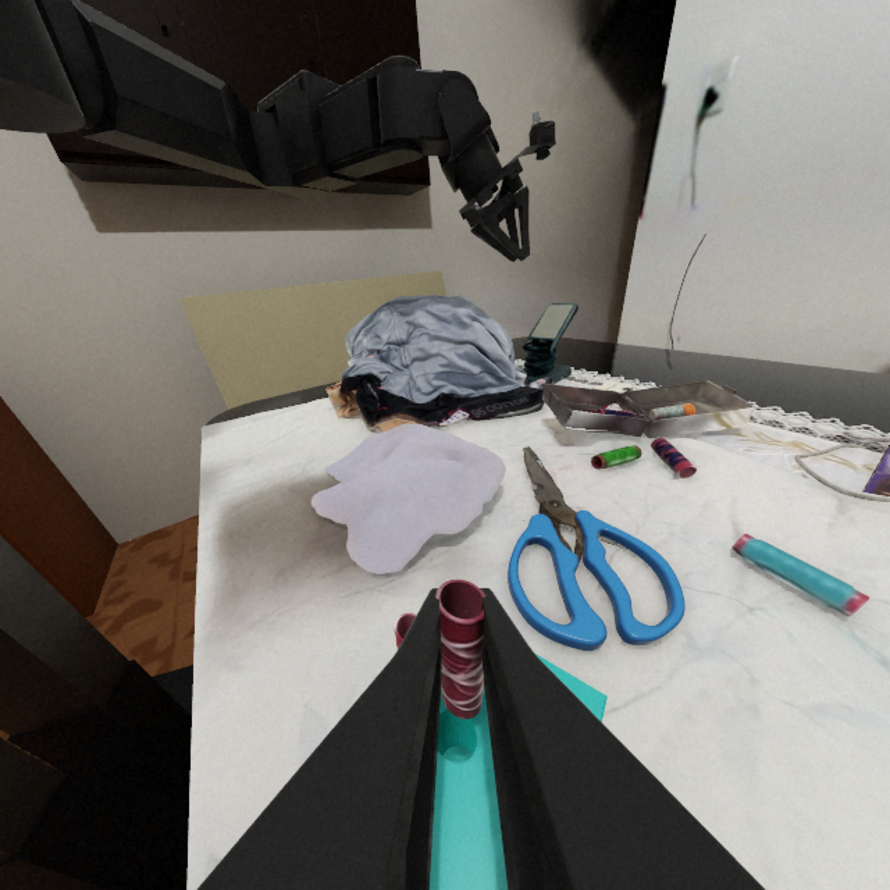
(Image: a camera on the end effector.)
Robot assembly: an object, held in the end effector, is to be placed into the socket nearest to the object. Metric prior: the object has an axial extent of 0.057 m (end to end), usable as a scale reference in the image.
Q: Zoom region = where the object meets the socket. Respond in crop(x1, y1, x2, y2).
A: crop(360, 590, 560, 790)
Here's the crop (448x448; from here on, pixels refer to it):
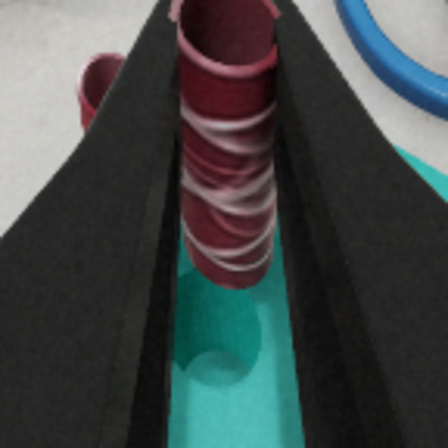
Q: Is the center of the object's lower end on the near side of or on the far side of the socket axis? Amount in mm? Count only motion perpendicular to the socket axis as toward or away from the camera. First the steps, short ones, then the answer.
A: Lower end at (227, 239), socket at (210, 324)
Gap along the axis ≈ 10.9 mm
Pushed straight in, it lands at (230, 269)
Its miss has a component of 49.8 px to the far side
Scale that way ≈ 7.33 px/mm
Offset = 49.8 / 7.33 = 6.8 mm
=> Far side, 6.8 mm
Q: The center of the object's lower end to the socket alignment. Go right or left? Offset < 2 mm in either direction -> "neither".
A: Left
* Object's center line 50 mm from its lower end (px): (227, 54)
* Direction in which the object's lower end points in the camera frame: [0.03, 0.88, 0.48]
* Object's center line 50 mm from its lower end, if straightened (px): (206, 54)
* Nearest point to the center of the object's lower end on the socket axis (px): (206, 294)
